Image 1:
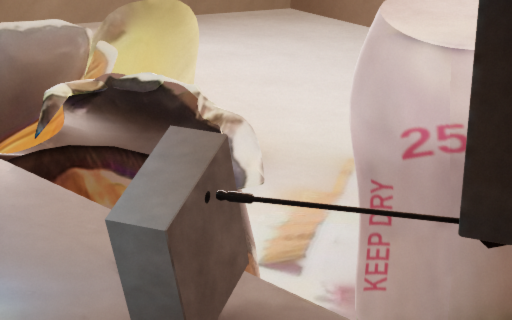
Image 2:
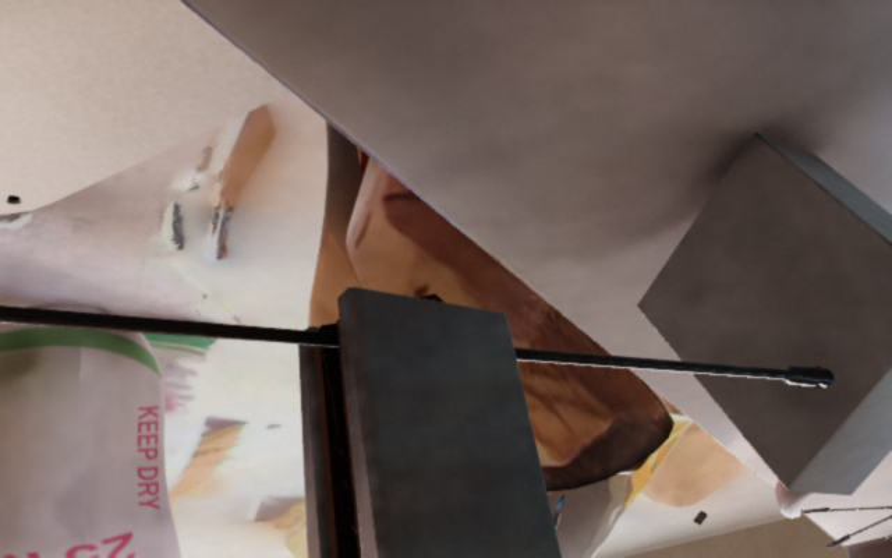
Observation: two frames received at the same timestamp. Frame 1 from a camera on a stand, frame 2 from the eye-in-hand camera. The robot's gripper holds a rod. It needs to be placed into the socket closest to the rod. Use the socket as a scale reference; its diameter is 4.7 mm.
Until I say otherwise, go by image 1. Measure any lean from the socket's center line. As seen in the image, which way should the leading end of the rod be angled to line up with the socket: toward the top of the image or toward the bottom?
top
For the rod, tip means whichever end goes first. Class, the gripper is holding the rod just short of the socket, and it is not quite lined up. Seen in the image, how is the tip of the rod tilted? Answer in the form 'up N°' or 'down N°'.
down 3°
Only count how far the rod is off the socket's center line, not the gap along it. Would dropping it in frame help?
Yes
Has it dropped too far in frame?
No
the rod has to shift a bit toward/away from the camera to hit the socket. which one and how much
away, 7.0 mm
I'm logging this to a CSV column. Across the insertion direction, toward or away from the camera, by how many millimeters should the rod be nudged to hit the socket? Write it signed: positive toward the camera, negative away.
-7.0
